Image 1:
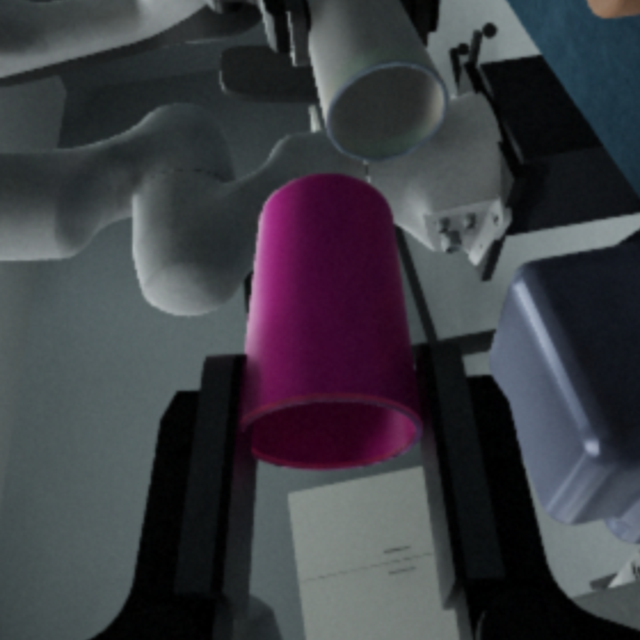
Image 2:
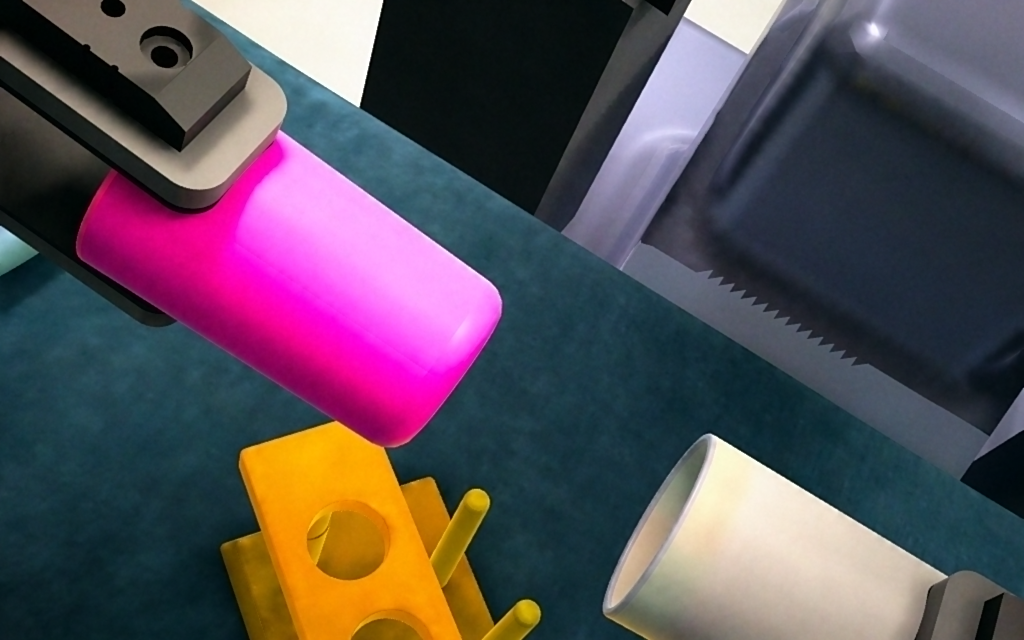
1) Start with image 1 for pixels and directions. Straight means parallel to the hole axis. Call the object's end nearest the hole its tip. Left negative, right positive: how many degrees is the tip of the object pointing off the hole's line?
9°

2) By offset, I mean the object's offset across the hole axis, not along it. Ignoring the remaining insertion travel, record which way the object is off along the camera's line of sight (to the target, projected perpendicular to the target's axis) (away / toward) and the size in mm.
Toward, 15.0 mm

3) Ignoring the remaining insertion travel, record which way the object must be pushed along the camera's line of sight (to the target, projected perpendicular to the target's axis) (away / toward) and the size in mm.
Away, 15.0 mm

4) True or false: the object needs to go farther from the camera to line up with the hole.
True

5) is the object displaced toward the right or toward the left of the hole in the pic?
toward the left

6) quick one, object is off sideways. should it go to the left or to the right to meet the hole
to the right
